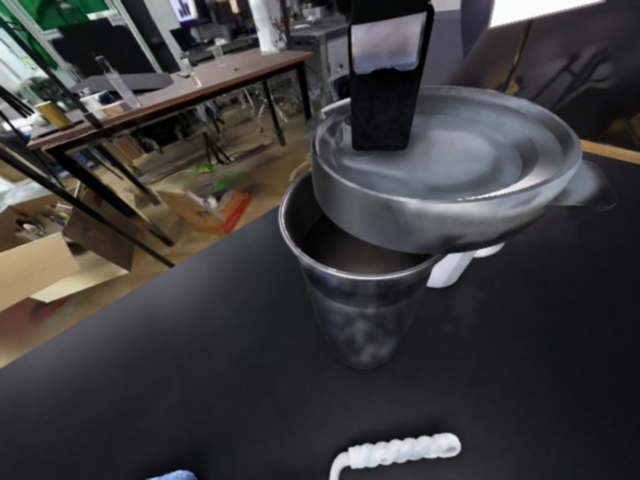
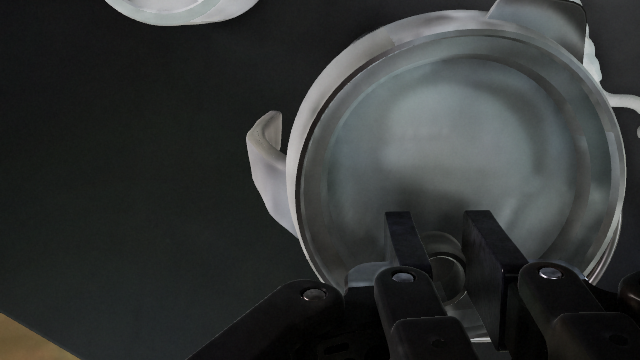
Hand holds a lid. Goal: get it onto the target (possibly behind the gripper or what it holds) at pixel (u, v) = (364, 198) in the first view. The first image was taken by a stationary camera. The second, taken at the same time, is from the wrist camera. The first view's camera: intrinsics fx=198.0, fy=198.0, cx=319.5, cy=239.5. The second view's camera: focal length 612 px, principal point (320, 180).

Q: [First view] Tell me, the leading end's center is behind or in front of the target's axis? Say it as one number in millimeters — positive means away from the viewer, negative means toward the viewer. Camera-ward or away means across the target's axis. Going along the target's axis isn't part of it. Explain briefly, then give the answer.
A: The first view: leading end at (412, 171), target at (364, 198)
The second view: leading end at (444, 172), target at (488, 229)
Let g be the gap along the axis, d the offset away from the first view's camera, and s the offset to the right in the first view
s ≈ 19.8 mm
In the first view it looks 12.0 mm out along the axis: 0.76 g + 0.64 d - 0.09 s = 12.0
In the second view it looks -20.6 mm out along the axis: 0.46 g - 0.51 d - 0.73 s = -20.6
Solving: g = 4.5 mm, d = 16.1 mm
Answer: 16.1
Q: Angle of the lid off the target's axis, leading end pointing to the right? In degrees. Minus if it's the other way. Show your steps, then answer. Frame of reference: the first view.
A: Leading end at (412, 171)
20 mm back along its center line: (424, 126)
If it were straight, that would be at (424, 126)
The difference has a component of 0.5 px to the right
At about 2.83 px/mm, that's 0.5 / 2.83 = 0.2 mm
Its rear end leans asin(0.2 / 20) = 1° that way, so its leading end points to the left
Answer: -1
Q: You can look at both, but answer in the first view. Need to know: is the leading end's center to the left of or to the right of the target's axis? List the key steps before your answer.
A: Leading end at (412, 171), target at (364, 198)
Gap along the axis ≈ 4.4 mm
Pushed straight on, it lands at (410, 179)
Its miss has a component of 43.5 px to the right
Scale that way ≈ 2.2 px/mm
Offset = 43.5 / 2.2 = 19.8 mm
Answer: right
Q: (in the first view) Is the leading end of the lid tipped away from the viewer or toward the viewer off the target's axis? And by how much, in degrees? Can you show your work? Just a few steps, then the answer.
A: If it were straight, the lid would be seen about 57° from end-on
It's seen about 56° from end-on
Its rear end leans 57 - 56 = 1° toward the viewer, so its leading end points away from the viewer
Answer: 1° away
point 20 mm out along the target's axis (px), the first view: (365, 158)
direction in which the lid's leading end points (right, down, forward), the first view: [0.14, 0.60, 0.79]
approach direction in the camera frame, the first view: [0.15, 0.61, 0.78]
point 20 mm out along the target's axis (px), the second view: (506, 256)
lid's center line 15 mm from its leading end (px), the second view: (455, 189)
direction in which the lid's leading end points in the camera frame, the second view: [-0.01, -0.31, 0.95]
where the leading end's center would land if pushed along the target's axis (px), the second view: (441, 168)
